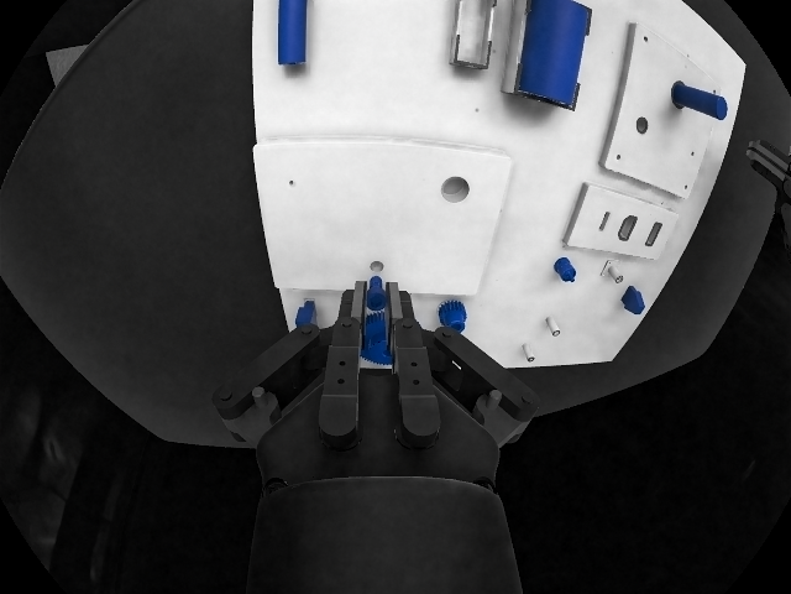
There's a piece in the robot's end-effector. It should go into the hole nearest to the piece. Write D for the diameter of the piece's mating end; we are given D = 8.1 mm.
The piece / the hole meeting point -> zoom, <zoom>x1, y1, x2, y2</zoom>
<zoom>310, 210, 440, 340</zoom>
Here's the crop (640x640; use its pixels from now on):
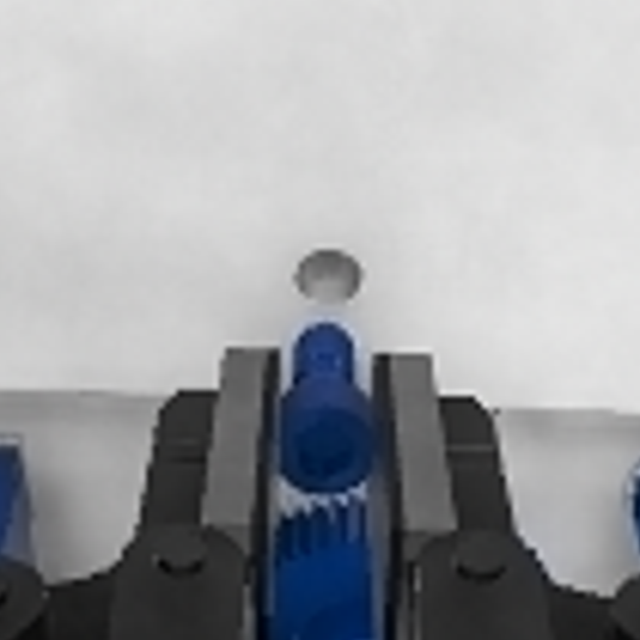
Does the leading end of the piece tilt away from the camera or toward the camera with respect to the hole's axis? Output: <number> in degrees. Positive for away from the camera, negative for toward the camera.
13
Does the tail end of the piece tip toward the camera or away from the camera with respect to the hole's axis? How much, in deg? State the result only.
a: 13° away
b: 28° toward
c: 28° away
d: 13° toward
d
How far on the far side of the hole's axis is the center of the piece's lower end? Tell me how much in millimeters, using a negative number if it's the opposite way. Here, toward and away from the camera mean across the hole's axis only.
6.1
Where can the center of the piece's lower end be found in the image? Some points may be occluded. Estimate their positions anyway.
[324, 350]
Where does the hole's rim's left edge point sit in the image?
[295, 276]
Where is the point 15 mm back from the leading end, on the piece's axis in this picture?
[324, 401]
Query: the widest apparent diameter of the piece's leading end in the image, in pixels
61
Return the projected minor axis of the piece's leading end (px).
55
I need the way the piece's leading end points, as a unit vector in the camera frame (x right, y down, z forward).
[-0.05, -0.47, 0.88]
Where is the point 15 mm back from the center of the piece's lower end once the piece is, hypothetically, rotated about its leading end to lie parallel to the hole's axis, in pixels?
[322, 422]
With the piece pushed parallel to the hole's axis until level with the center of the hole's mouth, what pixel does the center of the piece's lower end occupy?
[326, 313]
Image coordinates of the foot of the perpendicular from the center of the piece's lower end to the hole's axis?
[327, 313]
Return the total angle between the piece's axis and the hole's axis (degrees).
13
